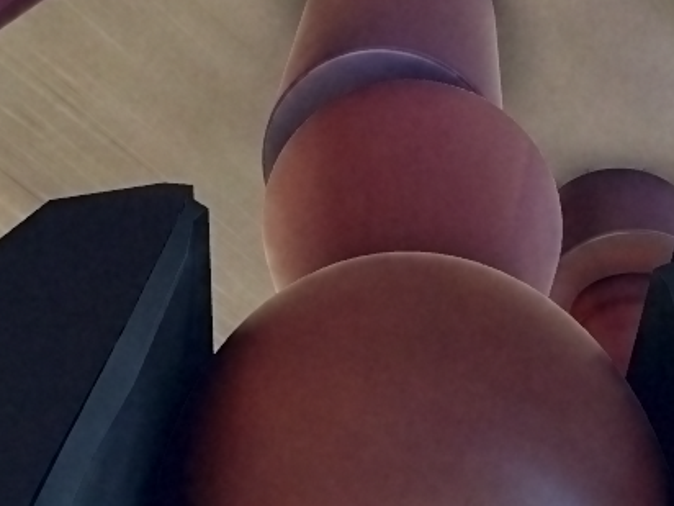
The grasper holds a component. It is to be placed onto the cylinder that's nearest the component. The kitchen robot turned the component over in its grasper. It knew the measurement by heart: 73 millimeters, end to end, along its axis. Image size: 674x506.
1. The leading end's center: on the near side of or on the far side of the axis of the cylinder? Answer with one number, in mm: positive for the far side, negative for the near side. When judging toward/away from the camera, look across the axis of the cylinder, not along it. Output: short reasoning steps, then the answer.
Leading end at x=410, y=226, cylinder at x=383, y=177
Gap along the axis ≈ 9.7 mm
Pushed straight on, it lands at x=413, y=177
Its miss has a component of 2.3 px to the near side
Scale that way ≈ 5.55 px/mm
Offset = 2.3 / 5.55 = 0.4 mm
Answer: -0.4
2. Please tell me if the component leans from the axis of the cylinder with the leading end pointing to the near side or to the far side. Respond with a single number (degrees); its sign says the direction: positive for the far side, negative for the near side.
25
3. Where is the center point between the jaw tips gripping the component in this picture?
x=421, y=315
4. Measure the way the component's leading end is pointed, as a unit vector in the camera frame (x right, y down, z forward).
[0.07, -0.09, 0.99]
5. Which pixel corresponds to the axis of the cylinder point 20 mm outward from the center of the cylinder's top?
x=370, y=286
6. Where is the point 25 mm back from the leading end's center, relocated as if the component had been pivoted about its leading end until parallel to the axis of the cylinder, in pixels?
x=399, y=396
